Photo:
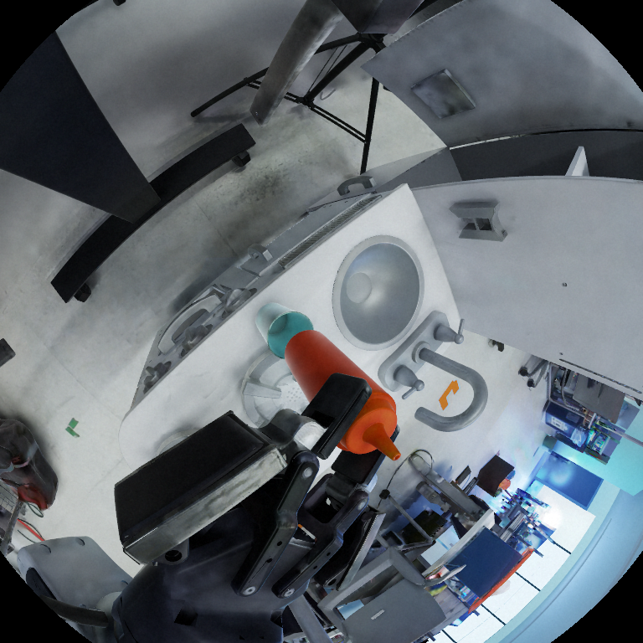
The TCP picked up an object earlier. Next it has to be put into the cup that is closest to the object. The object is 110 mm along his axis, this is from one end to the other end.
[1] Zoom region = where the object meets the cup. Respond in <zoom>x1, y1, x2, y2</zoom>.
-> <zoom>210, 280, 460, 530</zoom>
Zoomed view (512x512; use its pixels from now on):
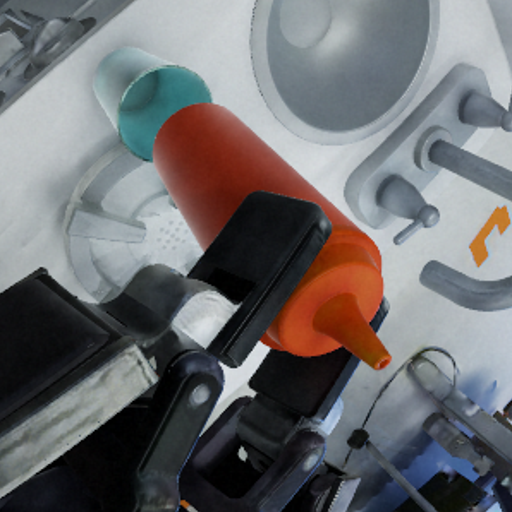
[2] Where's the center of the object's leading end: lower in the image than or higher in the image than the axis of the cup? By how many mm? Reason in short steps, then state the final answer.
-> Leading end at (199, 147), cup at (166, 115)
Gap along the axis ≈ 60.6 mm
Pushed straight in, it lands at (145, 100)
Its miss has a component of 18.6 px up in the image
Scale that way ≈ 2.11 px/mm
Offset = 18.6 / 2.11 = 8.8 mm
=> higher, 8.8 mm
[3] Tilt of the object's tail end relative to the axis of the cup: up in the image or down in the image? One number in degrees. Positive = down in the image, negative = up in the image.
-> 3
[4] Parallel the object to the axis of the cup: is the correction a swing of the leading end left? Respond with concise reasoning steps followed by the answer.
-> Leading end at (199, 147)
50 mm back along its center line: (258, 220)
If it were straight, that would be at (270, 209)
The difference has a component of 12.3 px left
At about 3.28 px/mm, that's 12.3 / 3.28 = 3.8 mm
Its tail end leans asin(3.8 / 50) = 4° that way, so its leading end points right
=> yes
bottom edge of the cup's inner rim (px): (168, 161)
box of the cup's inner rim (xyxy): [119, 68, 211, 161]
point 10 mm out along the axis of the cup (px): (174, 122)
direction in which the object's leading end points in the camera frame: [-0.37, -0.31, 0.88]
